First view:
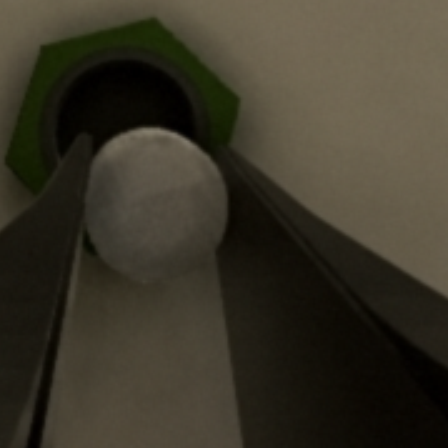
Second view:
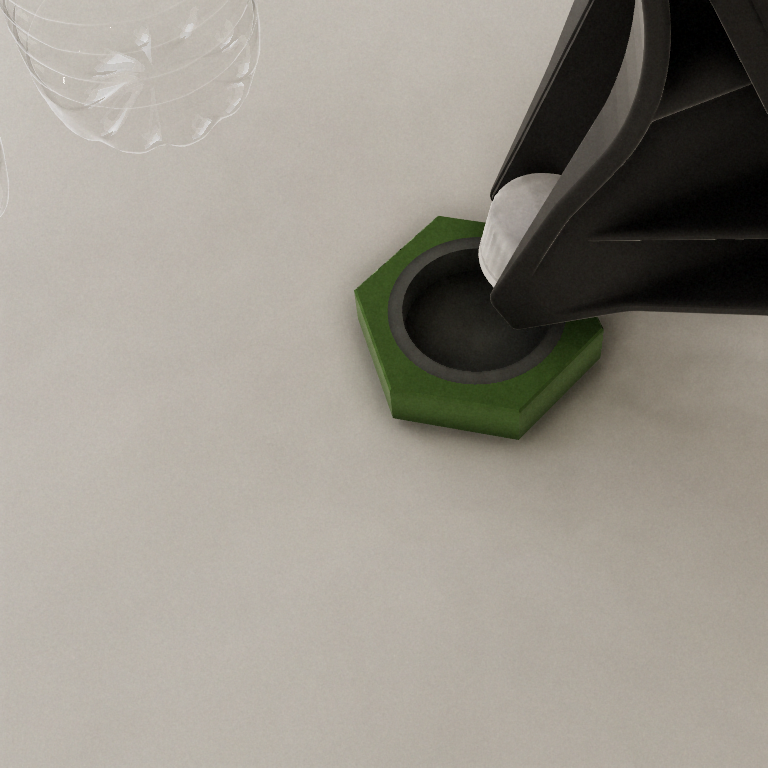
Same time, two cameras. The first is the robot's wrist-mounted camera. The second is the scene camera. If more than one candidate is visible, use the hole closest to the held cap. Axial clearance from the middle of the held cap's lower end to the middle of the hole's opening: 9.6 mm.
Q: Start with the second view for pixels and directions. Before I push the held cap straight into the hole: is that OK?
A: No. Swing the held cap's tail end 10 degrees left and 4 degrees towards the camera, pivoting on its leading end. Move the held cap 14.3 mm left and 6.6 mm towards the camera. Then guide it straight in.
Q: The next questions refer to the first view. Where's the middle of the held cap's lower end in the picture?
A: x=149, y=194
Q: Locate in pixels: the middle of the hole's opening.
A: x=124, y=129
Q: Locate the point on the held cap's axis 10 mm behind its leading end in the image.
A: x=155, y=204
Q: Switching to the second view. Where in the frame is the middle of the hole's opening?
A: x=476, y=308
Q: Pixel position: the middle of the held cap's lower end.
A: x=540, y=260
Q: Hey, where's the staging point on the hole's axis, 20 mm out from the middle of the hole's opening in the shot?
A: x=476, y=255
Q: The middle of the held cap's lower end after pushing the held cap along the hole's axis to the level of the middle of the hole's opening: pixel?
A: x=539, y=285
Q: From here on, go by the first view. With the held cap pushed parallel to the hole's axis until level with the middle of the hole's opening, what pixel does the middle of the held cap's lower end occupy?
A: x=147, y=194
